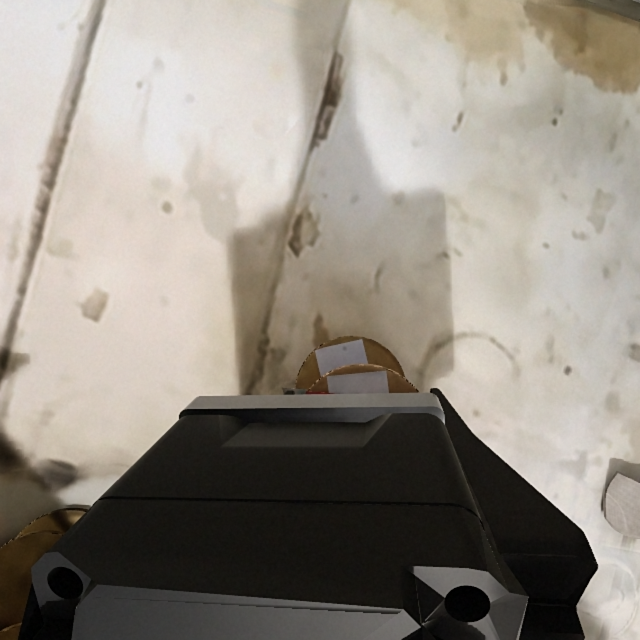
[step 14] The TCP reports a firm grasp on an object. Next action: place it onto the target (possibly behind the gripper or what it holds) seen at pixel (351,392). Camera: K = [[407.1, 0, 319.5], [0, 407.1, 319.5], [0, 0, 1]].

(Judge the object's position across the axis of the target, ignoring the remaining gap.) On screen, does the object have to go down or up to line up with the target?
Up

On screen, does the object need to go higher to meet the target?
Yes

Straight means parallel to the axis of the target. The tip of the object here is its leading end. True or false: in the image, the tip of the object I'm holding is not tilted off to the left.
True

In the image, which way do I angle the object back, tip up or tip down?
Tip down

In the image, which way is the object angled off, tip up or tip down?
Tip up
